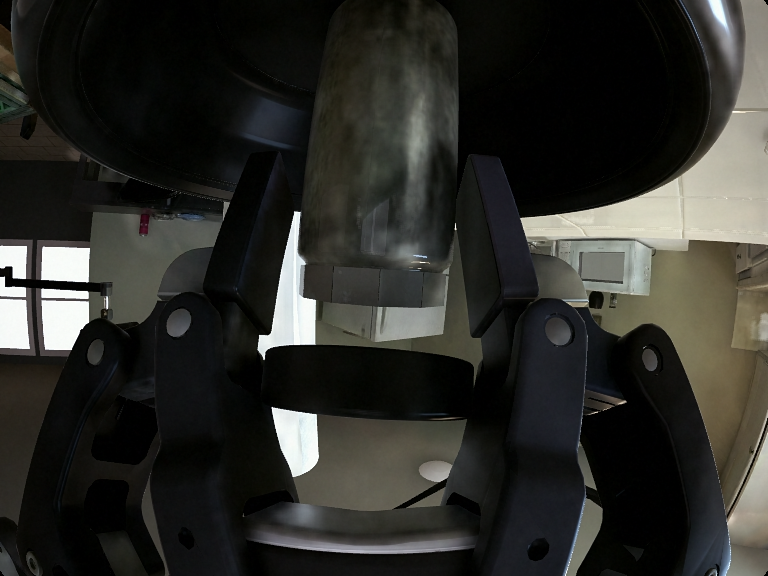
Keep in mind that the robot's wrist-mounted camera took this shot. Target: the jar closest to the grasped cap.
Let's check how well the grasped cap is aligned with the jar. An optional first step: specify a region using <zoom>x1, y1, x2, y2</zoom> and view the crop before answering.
<zoom>90, 116, 550, 576</zoom>
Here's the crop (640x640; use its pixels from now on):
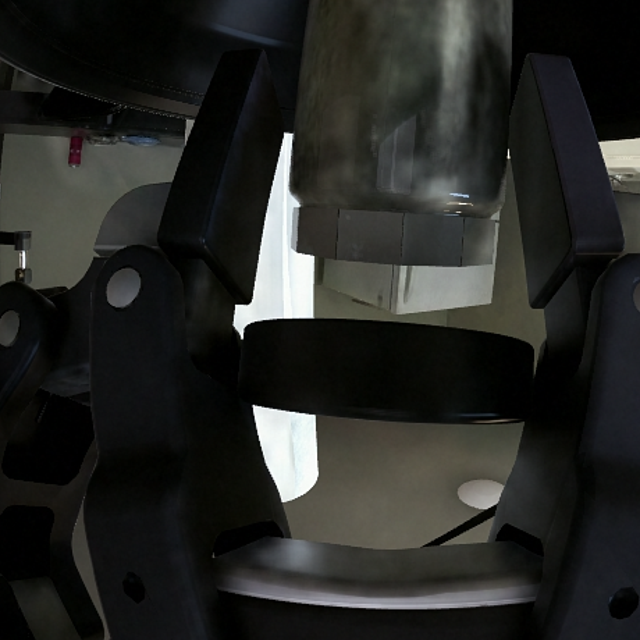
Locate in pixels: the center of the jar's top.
(392, 254)
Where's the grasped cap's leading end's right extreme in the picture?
(527, 352)
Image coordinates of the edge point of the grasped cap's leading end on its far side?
(387, 359)
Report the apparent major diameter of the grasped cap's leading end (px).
290
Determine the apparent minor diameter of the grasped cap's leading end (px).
39
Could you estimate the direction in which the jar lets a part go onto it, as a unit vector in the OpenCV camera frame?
[0.07, -1.00, -0.05]
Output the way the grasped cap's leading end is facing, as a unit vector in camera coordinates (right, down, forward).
[0.06, -0.93, 0.35]
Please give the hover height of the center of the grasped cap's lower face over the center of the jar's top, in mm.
13
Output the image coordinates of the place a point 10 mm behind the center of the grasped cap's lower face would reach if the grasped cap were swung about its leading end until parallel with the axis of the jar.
(385, 404)
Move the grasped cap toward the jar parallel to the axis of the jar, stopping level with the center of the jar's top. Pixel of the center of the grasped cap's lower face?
(393, 264)
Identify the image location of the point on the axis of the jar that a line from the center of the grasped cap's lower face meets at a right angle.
(388, 320)
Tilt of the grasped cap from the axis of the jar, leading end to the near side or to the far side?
far side
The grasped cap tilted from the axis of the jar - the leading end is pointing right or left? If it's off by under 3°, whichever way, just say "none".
none
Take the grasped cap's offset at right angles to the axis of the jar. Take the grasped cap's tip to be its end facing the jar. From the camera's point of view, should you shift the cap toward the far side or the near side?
The far side
